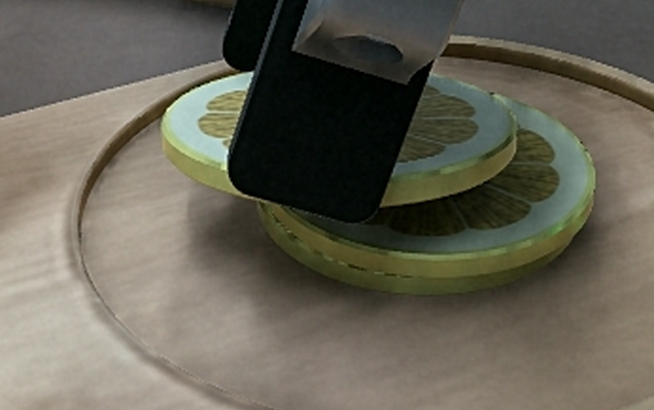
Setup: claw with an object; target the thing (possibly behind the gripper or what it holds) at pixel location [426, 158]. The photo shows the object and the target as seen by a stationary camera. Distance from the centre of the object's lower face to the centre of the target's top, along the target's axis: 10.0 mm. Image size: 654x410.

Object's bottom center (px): x=338, y=138
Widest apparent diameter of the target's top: 335 px
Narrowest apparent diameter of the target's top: 172 px
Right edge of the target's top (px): x=595, y=161
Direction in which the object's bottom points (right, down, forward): [0.01, 0.97, 0.26]
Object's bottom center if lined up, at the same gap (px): x=427, y=108
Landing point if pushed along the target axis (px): x=338, y=189
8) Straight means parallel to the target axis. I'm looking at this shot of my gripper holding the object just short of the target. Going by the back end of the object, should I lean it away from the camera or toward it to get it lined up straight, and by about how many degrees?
Toward the camera, 10°
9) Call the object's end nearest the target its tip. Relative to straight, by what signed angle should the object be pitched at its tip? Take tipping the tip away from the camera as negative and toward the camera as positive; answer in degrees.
-10°
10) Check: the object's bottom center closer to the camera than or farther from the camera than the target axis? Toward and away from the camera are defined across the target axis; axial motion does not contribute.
Closer
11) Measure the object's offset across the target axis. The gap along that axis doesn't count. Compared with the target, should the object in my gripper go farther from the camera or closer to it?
It should go farther from the camera.
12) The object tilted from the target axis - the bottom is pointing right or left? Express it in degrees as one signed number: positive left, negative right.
0
